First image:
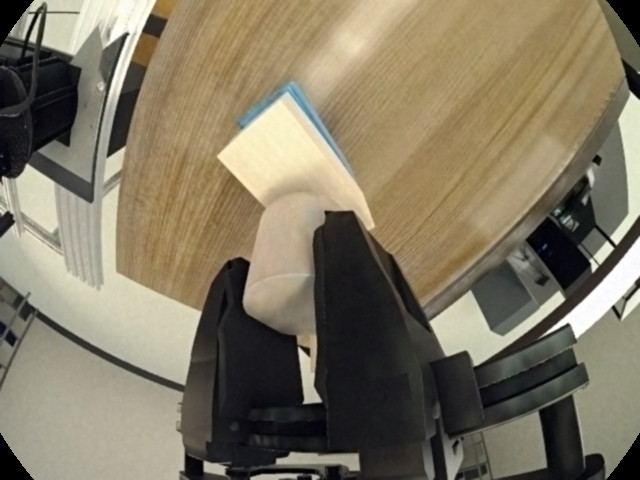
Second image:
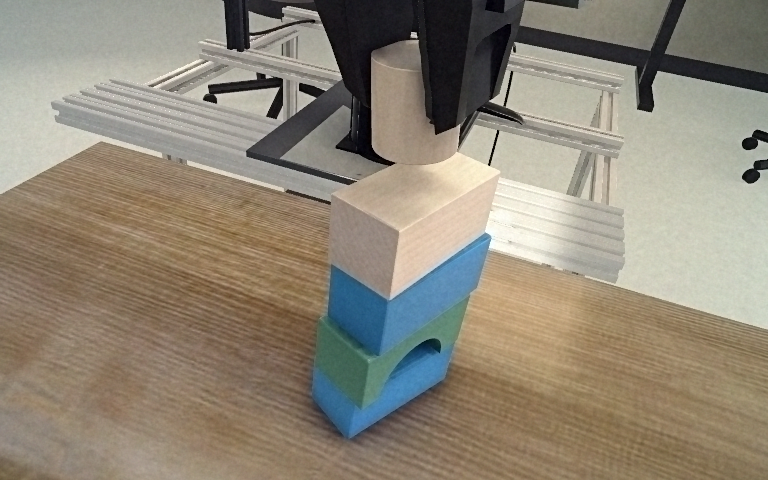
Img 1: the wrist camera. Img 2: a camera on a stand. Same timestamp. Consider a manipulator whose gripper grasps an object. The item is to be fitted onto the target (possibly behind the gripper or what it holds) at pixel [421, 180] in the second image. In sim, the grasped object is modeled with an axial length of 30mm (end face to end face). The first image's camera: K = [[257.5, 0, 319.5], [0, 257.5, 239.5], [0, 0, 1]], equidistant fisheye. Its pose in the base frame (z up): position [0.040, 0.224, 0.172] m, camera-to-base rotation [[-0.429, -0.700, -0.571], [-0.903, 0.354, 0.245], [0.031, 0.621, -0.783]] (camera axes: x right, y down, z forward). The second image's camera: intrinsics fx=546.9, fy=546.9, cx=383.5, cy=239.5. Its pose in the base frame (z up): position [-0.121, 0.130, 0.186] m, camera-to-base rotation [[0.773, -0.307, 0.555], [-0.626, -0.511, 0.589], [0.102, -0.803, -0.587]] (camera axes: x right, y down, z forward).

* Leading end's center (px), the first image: (304, 228)
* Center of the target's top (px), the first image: (300, 192)
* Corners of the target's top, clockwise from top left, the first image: (213, 155), (280, 99), (376, 228), (316, 261)
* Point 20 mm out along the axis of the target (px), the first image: (298, 225)
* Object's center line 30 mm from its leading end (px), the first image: (301, 311)
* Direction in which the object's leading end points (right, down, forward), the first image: [-0.01, -0.69, 0.72]
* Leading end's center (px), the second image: (414, 145)
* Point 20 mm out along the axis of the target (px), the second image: (430, 128)
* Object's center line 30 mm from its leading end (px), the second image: (418, 54)
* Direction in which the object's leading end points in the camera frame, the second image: [-0.01, 0.81, 0.59]
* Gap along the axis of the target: 14.8 mm
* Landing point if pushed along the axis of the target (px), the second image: (408, 183)
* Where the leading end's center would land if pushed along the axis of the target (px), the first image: (305, 205)
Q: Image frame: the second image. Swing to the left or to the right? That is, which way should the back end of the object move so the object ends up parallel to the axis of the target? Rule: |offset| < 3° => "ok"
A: Right
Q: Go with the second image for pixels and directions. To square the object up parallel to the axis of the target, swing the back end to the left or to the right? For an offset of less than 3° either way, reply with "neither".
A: Right
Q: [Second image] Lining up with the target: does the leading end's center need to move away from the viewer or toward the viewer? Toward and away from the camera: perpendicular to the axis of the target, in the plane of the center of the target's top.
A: Away
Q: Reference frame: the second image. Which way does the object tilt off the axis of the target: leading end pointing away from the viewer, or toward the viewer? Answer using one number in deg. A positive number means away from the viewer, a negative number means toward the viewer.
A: 1
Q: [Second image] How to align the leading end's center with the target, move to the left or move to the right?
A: Right
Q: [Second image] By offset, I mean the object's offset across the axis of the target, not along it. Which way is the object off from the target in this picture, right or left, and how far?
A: Left, 4.3 mm
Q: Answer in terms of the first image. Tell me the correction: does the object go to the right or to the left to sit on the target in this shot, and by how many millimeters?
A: To the left, 1.9 millimeters
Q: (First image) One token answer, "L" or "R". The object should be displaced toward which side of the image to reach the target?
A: L
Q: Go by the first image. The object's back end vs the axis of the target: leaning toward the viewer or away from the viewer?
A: Away
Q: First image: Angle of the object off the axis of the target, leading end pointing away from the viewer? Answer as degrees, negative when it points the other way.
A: -5
